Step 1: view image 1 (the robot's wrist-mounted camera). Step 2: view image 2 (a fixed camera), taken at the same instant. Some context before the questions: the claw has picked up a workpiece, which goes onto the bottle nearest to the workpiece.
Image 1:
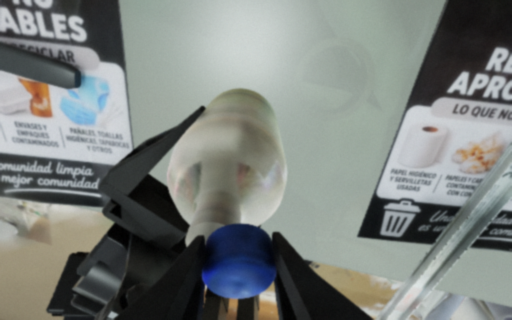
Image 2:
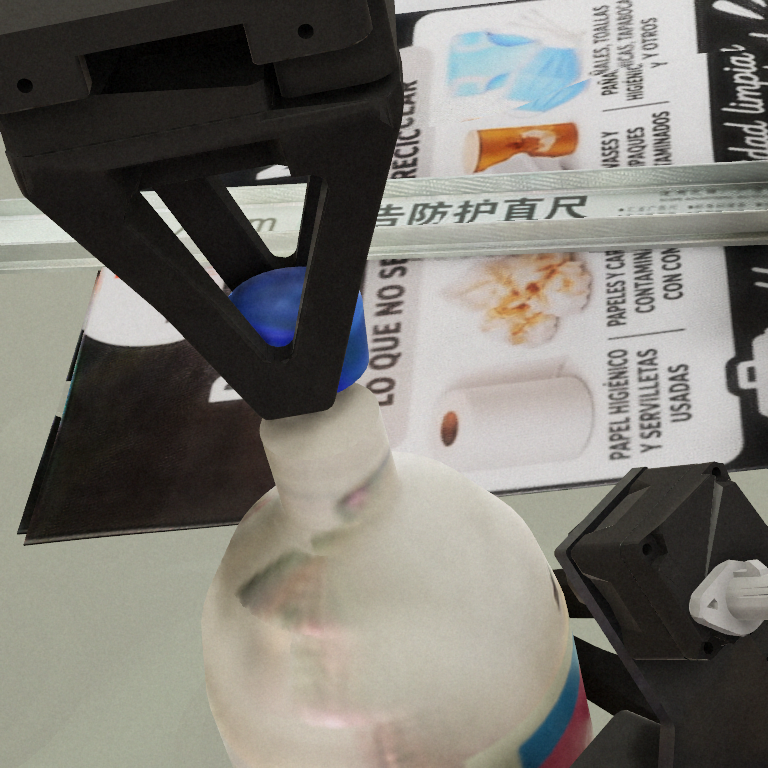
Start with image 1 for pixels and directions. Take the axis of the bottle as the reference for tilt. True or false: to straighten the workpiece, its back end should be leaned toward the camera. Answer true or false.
true
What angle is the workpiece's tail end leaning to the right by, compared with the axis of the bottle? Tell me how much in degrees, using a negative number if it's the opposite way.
6
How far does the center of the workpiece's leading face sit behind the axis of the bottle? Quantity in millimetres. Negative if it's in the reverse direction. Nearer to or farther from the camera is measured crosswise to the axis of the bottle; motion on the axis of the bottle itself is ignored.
-5.2
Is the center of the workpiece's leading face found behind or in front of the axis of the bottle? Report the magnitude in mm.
5.2 mm in front
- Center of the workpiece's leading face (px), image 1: (239, 246)
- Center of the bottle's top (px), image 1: (212, 243)
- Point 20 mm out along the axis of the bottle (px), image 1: (202, 282)
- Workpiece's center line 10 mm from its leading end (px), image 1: (239, 267)
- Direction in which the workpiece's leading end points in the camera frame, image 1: [-0.07, -0.53, 0.85]
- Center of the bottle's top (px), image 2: (319, 419)
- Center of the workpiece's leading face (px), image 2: (298, 363)
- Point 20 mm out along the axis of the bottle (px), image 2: (295, 340)
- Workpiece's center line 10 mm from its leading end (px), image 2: (292, 321)
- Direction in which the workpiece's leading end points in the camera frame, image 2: [0.10, 0.83, 0.55]
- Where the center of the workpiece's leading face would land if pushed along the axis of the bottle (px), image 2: (304, 382)
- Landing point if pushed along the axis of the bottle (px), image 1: (240, 238)
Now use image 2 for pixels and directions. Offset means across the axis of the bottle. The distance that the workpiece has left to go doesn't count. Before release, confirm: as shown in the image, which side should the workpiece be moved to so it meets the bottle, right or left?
Right
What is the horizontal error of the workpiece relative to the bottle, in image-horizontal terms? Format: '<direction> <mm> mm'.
left 0.7 mm
